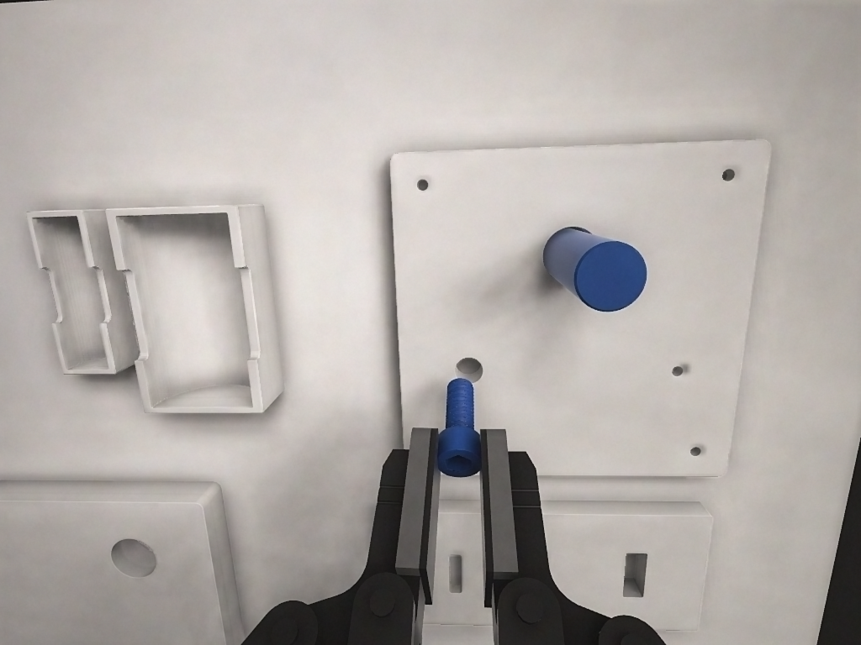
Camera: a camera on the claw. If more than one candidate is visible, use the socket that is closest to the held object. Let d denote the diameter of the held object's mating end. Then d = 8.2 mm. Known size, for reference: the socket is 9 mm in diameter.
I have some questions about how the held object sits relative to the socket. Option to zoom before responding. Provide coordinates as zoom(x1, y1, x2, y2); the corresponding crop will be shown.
zoom(410, 340, 550, 480)
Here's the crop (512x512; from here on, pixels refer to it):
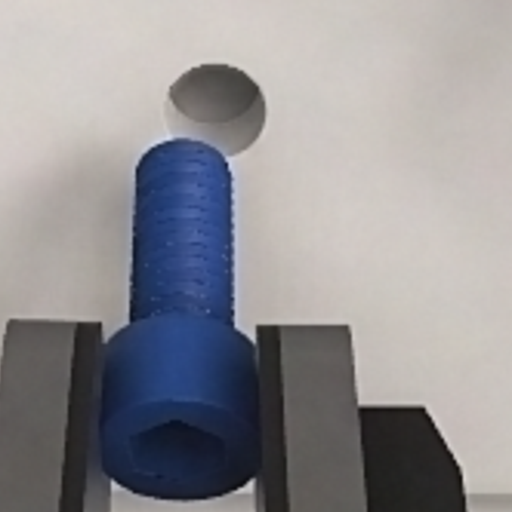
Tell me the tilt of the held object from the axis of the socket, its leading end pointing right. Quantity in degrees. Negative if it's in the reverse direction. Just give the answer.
+2
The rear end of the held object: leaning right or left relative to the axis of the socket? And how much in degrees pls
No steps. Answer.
2 degrees left
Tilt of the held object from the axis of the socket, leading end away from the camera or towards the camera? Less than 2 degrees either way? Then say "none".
Towards
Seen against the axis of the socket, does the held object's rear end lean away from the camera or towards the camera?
Away
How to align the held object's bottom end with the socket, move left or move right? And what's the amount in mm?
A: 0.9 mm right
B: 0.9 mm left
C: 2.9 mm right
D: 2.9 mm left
C
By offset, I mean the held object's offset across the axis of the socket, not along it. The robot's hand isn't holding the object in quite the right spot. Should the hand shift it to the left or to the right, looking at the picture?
It should shift it to the right.
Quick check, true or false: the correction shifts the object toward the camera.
True
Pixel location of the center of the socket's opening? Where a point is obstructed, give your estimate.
[214, 112]
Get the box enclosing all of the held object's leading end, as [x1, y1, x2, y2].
[135, 139, 232, 205]
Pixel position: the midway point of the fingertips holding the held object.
[179, 471]
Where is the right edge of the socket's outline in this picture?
[265, 111]
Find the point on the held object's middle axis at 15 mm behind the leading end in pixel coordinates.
[181, 310]
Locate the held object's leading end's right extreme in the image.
[232, 172]
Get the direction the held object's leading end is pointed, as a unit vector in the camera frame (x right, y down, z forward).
[0.06, -0.63, 0.78]
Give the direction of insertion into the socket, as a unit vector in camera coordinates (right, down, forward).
[0.06, -0.25, 0.97]
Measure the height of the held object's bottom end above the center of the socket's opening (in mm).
10.4
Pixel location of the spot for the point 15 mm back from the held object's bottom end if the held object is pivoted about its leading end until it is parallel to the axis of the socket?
[184, 245]
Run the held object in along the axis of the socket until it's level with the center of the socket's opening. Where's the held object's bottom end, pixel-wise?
[183, 129]
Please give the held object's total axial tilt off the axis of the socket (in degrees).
25
